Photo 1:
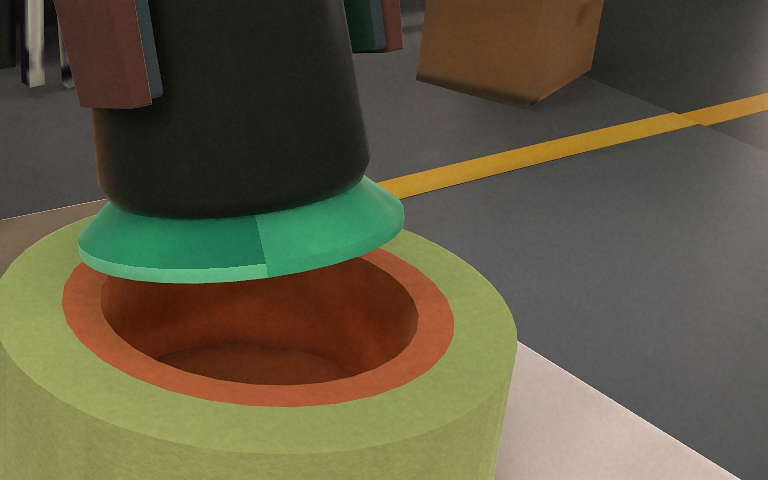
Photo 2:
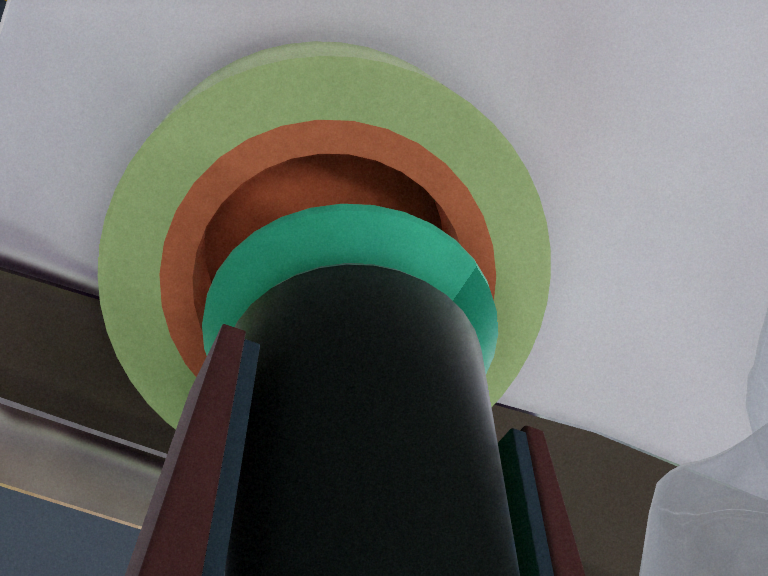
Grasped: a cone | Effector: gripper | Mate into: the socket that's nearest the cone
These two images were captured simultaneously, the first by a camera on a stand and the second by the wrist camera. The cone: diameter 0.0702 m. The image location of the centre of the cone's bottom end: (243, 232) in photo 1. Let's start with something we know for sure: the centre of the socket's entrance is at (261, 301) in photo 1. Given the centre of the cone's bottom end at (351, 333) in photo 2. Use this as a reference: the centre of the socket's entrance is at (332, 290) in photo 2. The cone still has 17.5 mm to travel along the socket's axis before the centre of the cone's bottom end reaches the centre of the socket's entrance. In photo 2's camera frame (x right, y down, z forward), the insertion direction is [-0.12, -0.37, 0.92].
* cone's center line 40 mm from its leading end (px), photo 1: (223, 49)
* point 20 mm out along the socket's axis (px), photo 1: (268, 221)
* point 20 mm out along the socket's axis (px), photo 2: (337, 322)
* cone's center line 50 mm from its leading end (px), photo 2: (354, 500)
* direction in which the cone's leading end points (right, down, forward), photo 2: [-0.05, -0.57, 0.82]
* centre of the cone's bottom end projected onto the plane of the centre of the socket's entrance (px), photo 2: (345, 304)
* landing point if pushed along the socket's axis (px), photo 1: (237, 302)

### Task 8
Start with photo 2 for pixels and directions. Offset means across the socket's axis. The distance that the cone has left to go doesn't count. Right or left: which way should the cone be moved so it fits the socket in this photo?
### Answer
left

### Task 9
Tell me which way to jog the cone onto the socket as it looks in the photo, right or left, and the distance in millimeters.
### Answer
Left, 2.9 millimeters

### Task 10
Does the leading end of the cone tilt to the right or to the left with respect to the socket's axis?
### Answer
right

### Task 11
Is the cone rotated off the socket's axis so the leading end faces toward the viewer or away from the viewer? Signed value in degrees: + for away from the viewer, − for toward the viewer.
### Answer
-13

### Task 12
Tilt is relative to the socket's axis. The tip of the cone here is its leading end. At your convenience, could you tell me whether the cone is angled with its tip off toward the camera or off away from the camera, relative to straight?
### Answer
Toward

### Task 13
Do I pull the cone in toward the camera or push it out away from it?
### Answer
Pull it in toward the camera, 4.6 mm.

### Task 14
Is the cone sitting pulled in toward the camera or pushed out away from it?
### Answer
Pushed out away from the camera, 4.6 mm.

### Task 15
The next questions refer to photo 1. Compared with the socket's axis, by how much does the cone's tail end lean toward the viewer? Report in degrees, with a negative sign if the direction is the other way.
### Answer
-10

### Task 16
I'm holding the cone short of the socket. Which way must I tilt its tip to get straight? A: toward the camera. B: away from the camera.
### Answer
B
